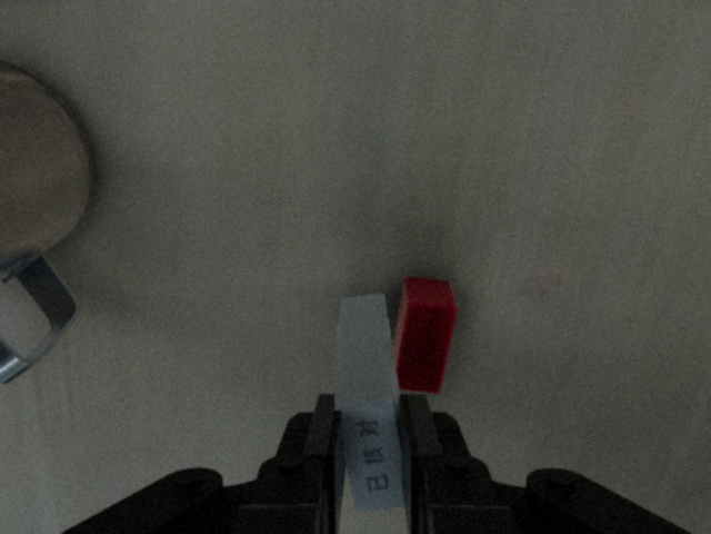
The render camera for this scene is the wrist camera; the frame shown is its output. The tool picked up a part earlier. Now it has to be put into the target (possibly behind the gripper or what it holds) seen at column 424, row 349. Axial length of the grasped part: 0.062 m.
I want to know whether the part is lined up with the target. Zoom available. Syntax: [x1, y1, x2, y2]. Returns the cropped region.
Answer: [240, 220, 520, 500]
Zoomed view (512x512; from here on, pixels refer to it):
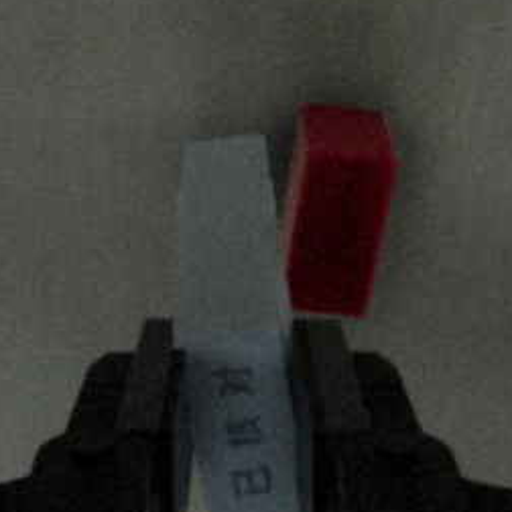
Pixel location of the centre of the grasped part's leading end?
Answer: (237, 219)
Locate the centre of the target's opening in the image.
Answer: (337, 237)
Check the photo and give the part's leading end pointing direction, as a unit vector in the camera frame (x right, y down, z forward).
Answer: [0.01, -0.37, 0.93]
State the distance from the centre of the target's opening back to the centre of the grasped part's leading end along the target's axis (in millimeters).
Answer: 3.0 mm
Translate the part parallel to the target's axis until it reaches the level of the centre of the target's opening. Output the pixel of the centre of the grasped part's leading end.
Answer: (237, 211)
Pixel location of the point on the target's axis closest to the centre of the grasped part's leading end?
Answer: (338, 245)
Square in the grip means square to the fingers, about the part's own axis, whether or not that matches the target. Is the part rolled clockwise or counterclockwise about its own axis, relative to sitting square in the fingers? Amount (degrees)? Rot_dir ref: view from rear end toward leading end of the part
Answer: Counterclockwise, 8°
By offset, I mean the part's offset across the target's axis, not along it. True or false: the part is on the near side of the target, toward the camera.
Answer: True
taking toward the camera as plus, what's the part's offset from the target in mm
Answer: +7.6 mm
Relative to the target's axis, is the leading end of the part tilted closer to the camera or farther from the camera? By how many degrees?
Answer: Farther, 2°
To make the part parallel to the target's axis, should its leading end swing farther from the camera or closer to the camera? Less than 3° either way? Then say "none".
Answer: none
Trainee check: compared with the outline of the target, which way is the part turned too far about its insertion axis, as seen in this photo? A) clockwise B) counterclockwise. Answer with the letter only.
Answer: B
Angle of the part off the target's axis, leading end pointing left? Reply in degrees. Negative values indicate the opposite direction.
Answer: 1
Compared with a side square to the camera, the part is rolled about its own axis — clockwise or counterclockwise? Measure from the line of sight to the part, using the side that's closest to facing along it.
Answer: Counterclockwise
